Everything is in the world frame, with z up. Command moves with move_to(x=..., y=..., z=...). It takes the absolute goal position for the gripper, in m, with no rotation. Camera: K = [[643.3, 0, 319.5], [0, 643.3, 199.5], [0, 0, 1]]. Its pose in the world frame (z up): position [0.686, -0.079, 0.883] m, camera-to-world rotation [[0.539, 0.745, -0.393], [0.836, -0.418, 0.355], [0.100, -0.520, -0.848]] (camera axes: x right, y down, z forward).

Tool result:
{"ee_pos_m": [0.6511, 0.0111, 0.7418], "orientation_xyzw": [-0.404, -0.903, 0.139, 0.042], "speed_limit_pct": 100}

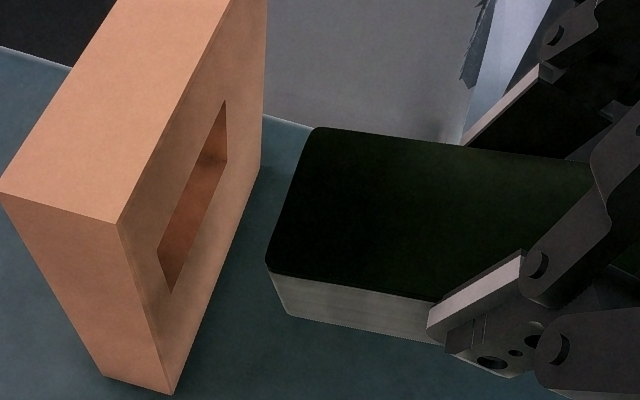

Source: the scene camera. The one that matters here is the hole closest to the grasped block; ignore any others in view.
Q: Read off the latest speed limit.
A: 100%
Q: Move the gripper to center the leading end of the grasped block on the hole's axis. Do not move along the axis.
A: move_to(x=0.6532, y=0.0089, z=0.7439)
